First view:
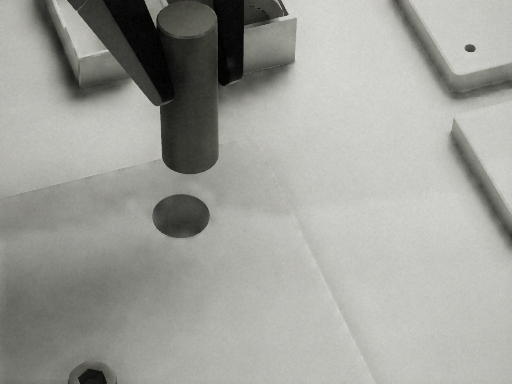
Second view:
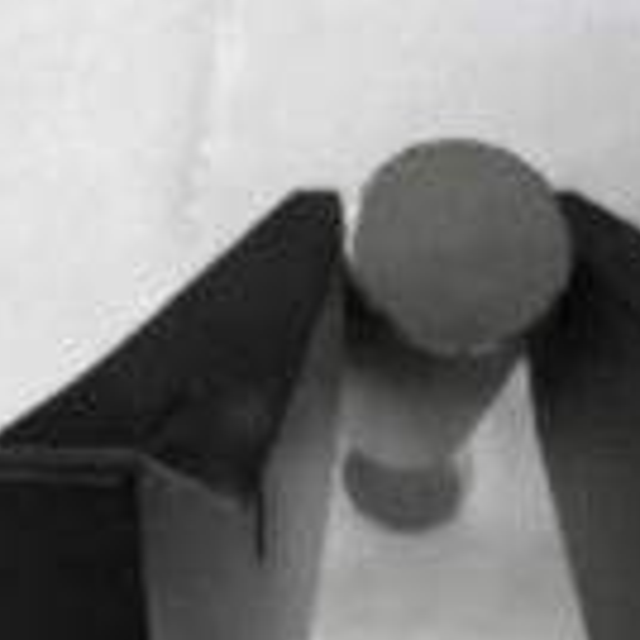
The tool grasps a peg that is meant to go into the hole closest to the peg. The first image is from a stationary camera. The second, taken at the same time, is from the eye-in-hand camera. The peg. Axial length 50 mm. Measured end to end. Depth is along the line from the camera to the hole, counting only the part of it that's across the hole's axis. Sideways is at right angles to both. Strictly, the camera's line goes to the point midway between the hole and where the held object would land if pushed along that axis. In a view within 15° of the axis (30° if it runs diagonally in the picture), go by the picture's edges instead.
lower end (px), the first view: (190, 156)
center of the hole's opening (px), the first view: (180, 215)
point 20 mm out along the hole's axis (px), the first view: (180, 170)
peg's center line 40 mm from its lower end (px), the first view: (187, 46)
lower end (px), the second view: (407, 395)
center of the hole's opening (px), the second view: (408, 465)
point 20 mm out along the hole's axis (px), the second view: (425, 422)
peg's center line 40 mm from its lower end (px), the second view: (446, 282)
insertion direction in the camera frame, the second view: [0.02, 0.45, 0.89]
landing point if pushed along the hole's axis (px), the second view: (387, 456)
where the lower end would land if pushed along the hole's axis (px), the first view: (190, 215)

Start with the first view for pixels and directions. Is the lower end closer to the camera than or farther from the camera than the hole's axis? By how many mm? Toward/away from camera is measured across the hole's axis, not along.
closer, 0.1 mm

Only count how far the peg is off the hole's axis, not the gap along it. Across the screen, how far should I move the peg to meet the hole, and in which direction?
2.9 mm to the left

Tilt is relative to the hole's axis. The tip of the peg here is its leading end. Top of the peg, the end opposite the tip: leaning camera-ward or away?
Away

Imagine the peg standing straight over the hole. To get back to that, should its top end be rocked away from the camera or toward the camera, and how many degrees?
Toward the camera, 5 degrees.

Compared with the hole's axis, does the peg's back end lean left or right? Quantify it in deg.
left, 1 degree

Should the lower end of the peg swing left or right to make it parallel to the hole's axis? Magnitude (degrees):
left, 1 degree
